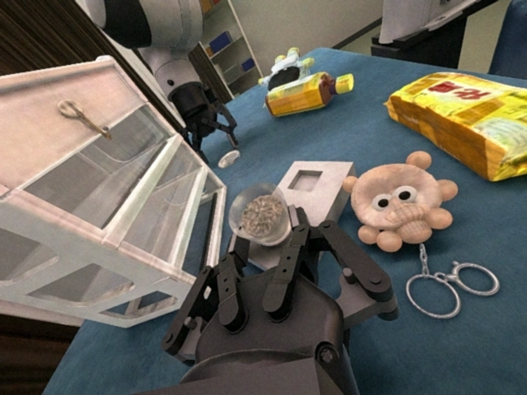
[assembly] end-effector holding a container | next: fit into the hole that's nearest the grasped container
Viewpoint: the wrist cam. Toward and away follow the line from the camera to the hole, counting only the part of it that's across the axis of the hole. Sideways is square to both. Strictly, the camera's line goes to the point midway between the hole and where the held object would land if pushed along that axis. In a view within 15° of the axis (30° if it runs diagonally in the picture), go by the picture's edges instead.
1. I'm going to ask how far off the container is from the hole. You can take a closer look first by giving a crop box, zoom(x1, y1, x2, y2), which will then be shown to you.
zoom(220, 190, 320, 290)
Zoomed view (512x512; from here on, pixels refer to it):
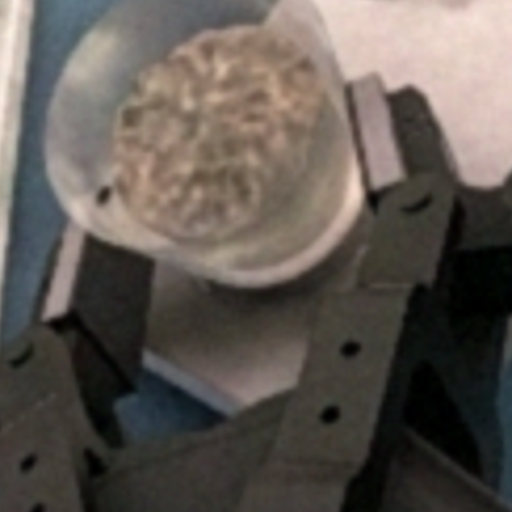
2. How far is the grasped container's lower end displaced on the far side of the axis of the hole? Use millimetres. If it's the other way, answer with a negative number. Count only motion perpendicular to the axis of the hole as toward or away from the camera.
-0.1
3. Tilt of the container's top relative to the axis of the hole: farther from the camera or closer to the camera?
closer
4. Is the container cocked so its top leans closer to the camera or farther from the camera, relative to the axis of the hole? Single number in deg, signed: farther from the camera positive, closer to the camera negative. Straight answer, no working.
-9
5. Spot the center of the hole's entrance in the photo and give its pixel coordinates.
[279, 197]
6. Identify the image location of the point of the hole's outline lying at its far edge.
[230, 135]
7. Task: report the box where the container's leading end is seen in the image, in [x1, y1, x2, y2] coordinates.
[169, 84, 369, 288]
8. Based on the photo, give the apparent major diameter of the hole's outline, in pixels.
231 px
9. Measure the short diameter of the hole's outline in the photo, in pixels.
174 px
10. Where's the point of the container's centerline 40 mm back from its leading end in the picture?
[180, 92]
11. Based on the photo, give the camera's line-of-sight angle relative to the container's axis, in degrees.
34°
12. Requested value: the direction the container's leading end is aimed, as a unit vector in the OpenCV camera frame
[0.43, 0.52, 0.74]
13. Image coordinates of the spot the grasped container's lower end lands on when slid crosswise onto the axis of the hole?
[265, 180]
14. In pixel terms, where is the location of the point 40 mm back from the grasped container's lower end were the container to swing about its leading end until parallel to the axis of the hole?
[175, 65]
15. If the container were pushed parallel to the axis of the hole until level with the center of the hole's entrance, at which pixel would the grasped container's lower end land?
[279, 198]
